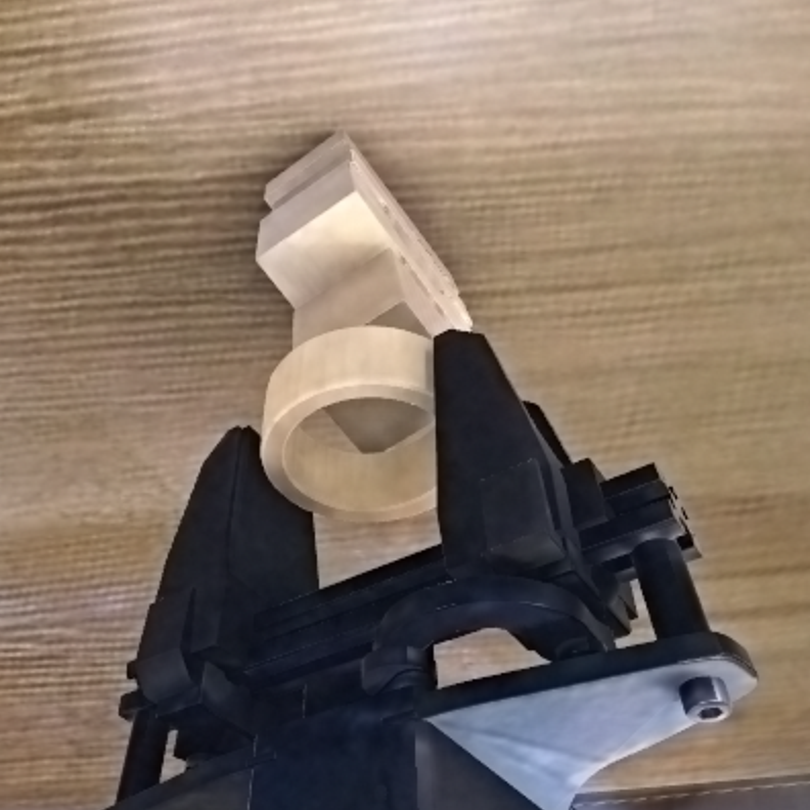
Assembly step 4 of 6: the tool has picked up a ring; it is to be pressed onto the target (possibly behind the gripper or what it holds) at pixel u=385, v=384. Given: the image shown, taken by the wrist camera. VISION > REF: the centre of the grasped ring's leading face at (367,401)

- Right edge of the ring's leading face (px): (470,392)
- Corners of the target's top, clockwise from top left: (289,372), (404,297), (479,396), (367,464)
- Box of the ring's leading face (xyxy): [266, 325, 468, 467]
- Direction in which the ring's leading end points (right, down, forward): [0.02, -0.61, 0.79]
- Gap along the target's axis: 7.1 mm
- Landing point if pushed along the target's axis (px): (364,383)
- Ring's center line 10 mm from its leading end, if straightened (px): (371,429)
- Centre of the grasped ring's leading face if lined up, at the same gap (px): (388,402)
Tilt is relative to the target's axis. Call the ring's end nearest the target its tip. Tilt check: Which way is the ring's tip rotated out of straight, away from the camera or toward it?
The tip is rotated 15° toward the camera.
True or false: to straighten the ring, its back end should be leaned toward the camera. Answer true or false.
true
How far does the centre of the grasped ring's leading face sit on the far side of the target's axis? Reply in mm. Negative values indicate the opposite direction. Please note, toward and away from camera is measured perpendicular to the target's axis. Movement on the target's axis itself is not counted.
-1.0
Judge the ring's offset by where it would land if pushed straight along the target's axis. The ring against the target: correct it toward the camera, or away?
away
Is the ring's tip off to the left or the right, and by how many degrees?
The right, 5°
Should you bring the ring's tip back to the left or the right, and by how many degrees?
The left, 5°
